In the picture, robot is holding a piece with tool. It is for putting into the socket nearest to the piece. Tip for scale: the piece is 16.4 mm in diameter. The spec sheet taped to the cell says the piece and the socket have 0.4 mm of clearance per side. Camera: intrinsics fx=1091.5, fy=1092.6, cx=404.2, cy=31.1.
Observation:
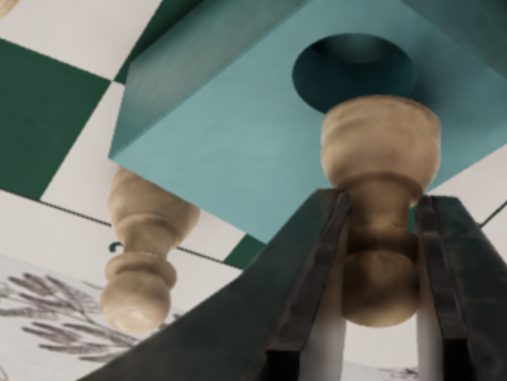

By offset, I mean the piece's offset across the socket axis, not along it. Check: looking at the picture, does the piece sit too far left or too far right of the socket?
Too far right

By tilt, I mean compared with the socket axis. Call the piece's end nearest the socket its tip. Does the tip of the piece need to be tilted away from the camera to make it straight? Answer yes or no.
yes

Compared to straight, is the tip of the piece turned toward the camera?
Yes

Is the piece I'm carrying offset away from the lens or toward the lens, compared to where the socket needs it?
It's offset away from the lens.
